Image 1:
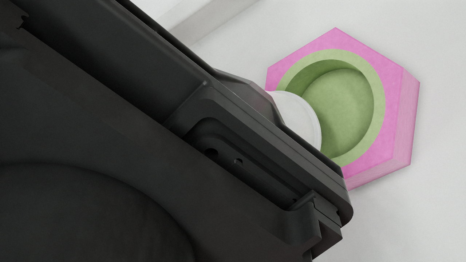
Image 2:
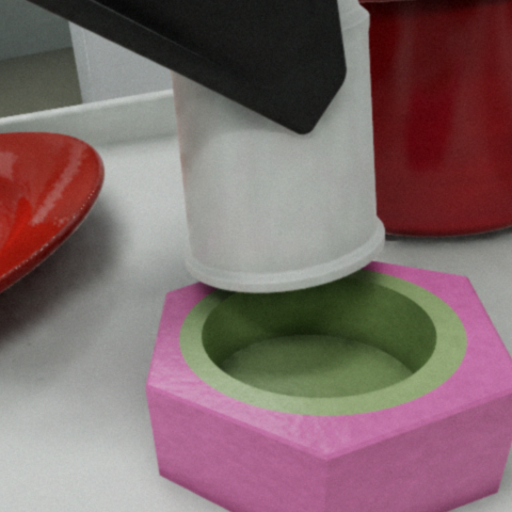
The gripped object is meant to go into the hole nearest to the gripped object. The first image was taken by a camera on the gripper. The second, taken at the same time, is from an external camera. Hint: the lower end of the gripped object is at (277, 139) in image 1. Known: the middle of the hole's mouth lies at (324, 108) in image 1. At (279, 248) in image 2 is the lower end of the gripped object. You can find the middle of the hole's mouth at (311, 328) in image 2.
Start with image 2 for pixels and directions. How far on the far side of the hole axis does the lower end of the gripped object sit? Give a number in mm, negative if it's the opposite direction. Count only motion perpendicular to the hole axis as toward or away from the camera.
23.7

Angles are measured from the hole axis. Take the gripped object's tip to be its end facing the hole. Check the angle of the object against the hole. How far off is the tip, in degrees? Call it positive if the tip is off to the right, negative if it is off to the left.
+4°

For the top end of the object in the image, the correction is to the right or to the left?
right

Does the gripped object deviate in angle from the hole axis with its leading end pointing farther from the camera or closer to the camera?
Closer
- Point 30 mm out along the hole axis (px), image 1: (294, 95)
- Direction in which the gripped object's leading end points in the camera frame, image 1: [0.57, 0.08, 0.82]
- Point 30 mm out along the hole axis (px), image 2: (314, 199)
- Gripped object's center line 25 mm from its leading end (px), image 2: (271, 147)
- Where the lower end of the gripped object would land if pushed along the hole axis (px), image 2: (279, 276)
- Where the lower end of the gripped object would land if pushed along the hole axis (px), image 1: (285, 142)
